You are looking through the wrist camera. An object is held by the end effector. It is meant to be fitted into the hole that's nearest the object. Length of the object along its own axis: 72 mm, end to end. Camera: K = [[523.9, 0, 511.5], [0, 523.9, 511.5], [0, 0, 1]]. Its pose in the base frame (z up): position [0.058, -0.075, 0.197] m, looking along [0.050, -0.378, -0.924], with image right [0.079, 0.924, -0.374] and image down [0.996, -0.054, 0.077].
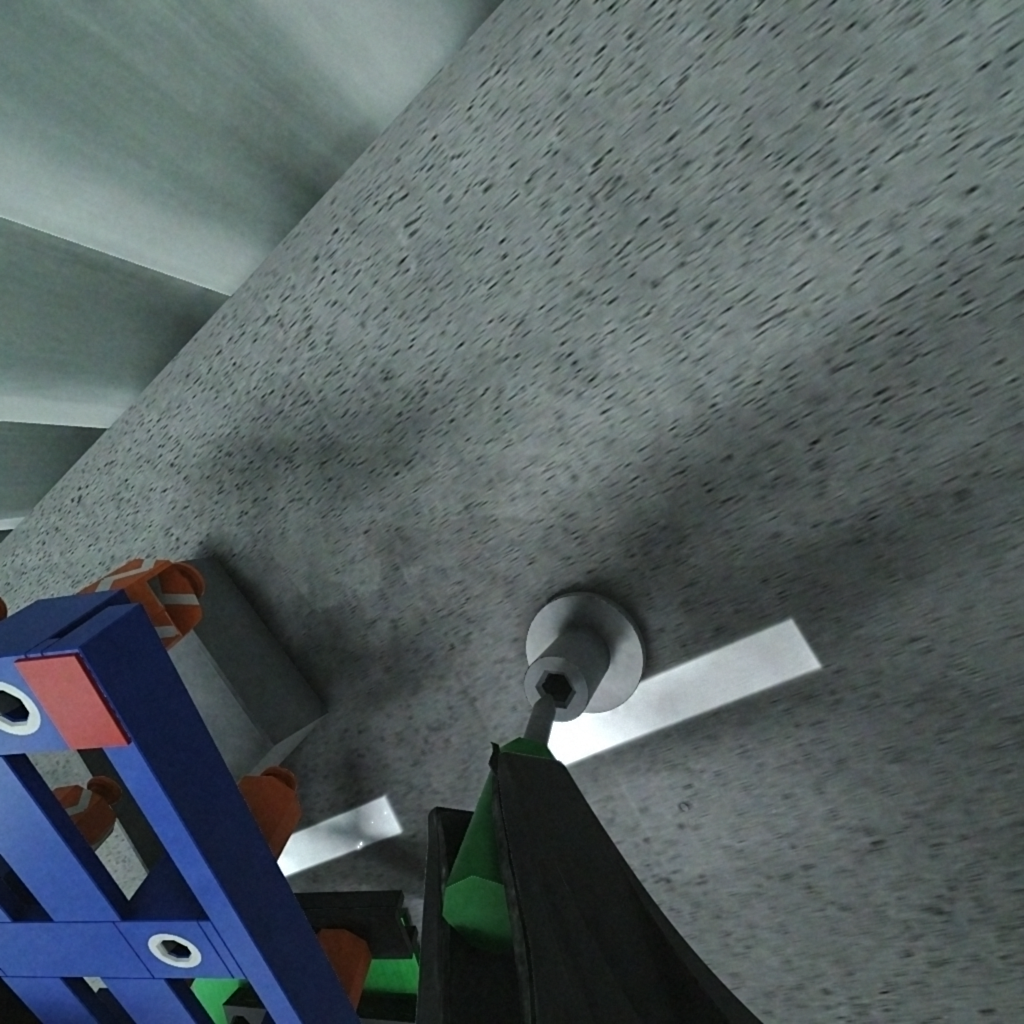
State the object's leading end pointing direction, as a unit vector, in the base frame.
[-0.14, -0.14, -0.98]
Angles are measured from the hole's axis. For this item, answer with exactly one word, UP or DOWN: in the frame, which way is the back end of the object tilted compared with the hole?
DOWN
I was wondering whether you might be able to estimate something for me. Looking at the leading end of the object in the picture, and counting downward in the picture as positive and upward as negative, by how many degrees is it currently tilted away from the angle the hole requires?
-7°
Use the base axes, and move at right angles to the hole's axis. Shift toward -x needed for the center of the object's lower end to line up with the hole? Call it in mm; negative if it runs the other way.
+0.3
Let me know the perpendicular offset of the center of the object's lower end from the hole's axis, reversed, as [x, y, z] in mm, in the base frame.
[-0.3, 0.6, 0.0]
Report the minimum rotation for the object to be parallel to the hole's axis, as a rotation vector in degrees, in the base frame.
[8, -8, 0]
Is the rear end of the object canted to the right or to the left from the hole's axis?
Right
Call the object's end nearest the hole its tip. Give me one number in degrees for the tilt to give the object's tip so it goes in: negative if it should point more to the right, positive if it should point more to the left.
-9°
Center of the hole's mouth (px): (555, 689)
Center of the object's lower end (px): (547, 697)
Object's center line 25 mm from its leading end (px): (533, 749)
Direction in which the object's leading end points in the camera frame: [0.22, -0.21, 0.95]
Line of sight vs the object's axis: 33 deg
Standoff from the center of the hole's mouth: 5.9 mm
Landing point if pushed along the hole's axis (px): (553, 690)
